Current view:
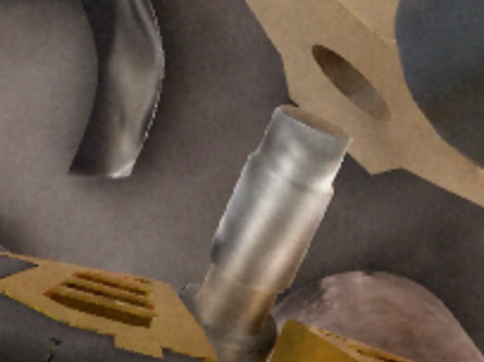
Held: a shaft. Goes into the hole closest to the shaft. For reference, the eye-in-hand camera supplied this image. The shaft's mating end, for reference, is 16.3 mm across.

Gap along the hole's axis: 0.009 m

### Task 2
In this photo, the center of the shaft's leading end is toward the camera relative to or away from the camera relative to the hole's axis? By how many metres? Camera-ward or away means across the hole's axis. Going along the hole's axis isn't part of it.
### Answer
Toward, 0.002 m
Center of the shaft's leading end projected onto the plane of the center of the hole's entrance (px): (352, 82)
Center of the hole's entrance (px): (350, 83)
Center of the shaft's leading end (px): (315, 120)
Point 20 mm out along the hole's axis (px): (271, 164)

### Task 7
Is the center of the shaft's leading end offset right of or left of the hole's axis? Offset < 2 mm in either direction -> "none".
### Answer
none

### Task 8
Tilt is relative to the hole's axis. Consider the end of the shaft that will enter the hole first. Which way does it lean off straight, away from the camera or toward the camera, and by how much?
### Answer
Toward the camera, 19°

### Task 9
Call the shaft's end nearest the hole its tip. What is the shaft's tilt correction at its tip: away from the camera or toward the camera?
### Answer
The tip needs 19° away from the camera.

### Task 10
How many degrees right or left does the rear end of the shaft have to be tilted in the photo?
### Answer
20° left.
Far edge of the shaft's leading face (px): (316, 113)
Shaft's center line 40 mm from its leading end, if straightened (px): (143, 296)
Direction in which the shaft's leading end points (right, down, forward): [0.40, -0.90, -0.16]
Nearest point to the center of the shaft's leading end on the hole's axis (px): (313, 120)
